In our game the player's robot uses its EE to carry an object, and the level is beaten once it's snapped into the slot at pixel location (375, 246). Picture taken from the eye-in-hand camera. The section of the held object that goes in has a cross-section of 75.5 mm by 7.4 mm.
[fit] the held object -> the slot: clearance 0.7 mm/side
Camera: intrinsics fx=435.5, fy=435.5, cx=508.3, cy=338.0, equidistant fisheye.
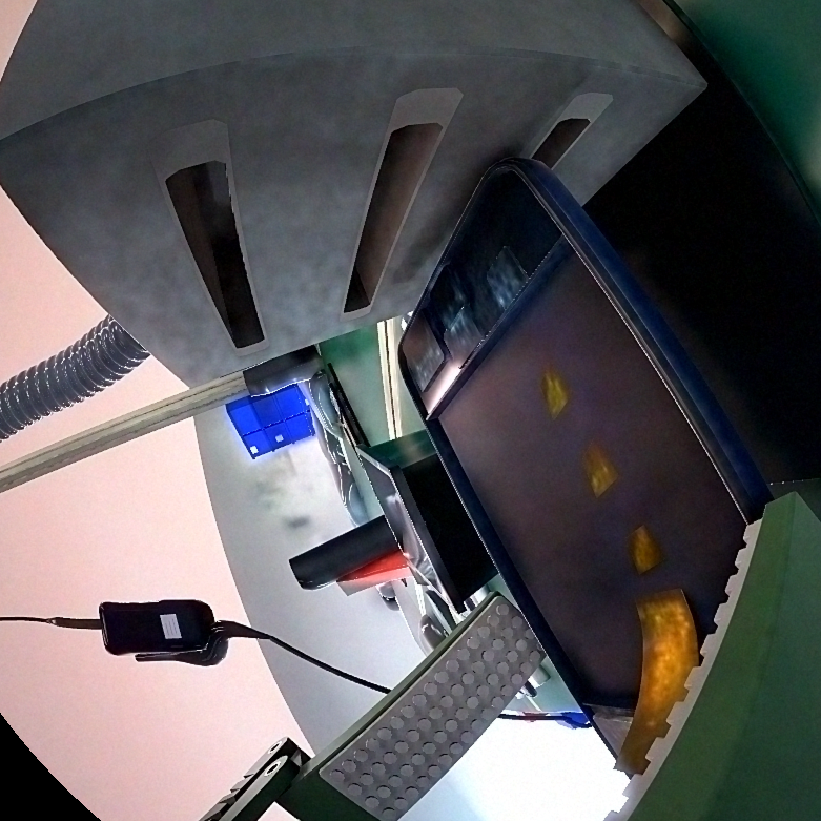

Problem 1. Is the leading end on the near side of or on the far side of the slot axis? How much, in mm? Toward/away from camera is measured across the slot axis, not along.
far side, 9.6 mm

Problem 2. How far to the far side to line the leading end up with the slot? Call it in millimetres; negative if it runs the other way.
-9.6

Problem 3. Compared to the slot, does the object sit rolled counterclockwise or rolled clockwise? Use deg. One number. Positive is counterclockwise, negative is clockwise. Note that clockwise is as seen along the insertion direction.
-10

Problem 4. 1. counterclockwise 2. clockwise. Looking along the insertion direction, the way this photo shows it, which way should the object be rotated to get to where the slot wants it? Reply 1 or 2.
1

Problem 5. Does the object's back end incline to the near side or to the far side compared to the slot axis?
near side

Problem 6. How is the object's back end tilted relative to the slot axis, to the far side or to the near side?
near side

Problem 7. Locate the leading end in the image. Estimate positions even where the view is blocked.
(443, 267)

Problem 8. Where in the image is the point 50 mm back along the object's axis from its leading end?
(546, 457)

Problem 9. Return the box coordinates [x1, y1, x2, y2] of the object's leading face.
[393, 154, 519, 345]

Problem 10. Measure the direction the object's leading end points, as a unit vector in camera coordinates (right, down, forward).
[-0.46, -0.82, 0.35]

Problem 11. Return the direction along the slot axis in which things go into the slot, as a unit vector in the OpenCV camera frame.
[-0.42, -0.90, 0.12]

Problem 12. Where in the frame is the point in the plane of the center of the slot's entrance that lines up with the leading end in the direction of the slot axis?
(431, 240)
